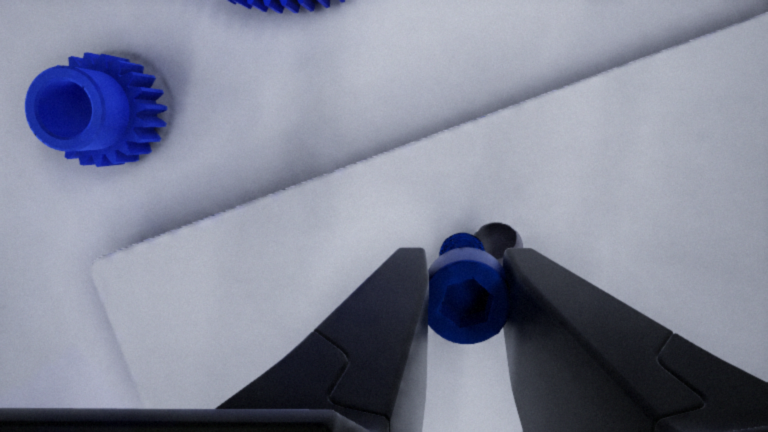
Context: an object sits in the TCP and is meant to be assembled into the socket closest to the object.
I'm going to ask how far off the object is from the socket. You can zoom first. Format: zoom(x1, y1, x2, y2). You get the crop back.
zoom(390, 150, 610, 370)
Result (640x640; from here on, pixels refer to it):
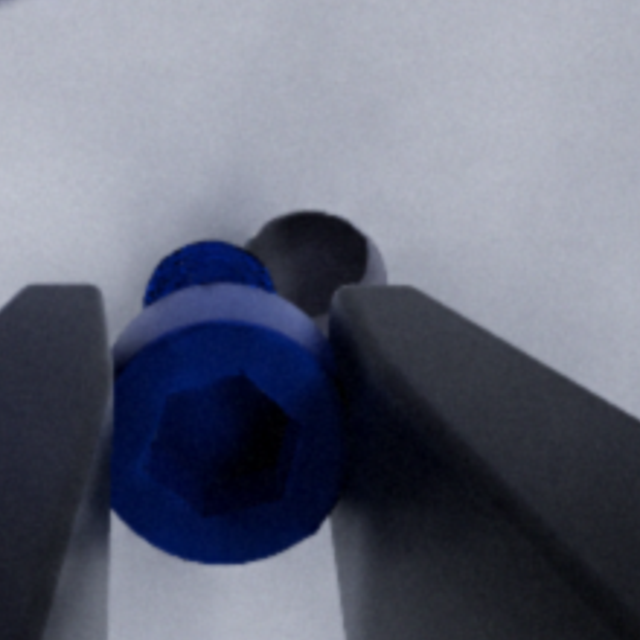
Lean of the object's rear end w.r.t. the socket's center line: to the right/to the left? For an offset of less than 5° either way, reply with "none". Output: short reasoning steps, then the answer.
Leading end at (210, 302)
20 mm back along its center line: (221, 399)
If it were straight, that would be at (209, 368)
The difference has a component of 12.5 px to the right
At about 19.16 px/mm, that's 12.5 / 19.16 = 0.7 mm
Its rear end leans asin(0.7 / 20) = 2° that way, so its leading end points to the left
Answer: none
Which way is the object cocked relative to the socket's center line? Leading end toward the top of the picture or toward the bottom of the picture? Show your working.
Leading end at (210, 302)
20 mm back along its center line: (221, 399)
If it were straight, that would be at (209, 368)
The difference has a component of 30.7 px toward the bottom of the picture
At about 18.68 px/mm, that's 30.7 / 18.68 = 1.6 mm
Its rear end leans asin(1.6 / 20) = 5° that way, so its leading end points toward the top of the picture
Answer: up
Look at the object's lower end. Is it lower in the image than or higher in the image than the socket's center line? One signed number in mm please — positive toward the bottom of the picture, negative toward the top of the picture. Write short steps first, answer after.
Leading end at (210, 302), socket at (310, 285)
Gap along the axis ≈ 1.4 mm
Pushed straight in, it lands at (210, 298)
Its miss has a component of 15.2 px toward the bottom of the picture
Scale that way ≈ 15.8 px/mm
Offset = 15.2 / 15.8 = 1.0 mm
Answer: 1.0
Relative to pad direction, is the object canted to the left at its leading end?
no
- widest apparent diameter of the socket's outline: 149 px
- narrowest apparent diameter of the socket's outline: 145 px
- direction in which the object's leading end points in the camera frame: [0.08, -0.20, 0.98]
